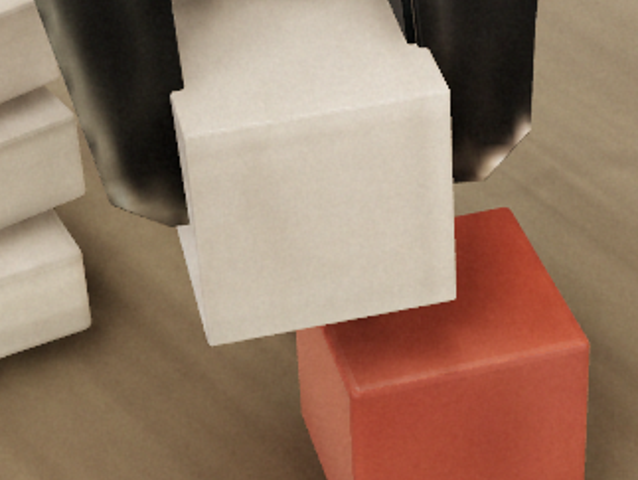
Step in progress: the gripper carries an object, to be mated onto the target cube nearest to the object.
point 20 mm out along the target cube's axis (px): (433, 156)
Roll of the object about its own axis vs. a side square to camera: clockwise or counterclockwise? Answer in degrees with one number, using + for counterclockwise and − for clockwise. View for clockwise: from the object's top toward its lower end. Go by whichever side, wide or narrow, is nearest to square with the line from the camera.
+9
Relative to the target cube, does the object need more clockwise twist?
No.
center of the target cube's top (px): (435, 292)
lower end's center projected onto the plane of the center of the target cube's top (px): (311, 300)
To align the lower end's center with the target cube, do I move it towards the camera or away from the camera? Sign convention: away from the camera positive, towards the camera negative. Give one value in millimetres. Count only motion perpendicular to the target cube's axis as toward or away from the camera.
+0.5
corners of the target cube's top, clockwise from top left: (287, 246), (510, 201), (593, 341), (350, 394)
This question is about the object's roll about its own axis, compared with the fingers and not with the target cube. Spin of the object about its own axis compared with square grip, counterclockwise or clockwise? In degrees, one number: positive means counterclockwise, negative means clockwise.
+1
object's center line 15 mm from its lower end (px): (298, 145)
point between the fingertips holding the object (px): (301, 194)
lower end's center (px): (307, 250)
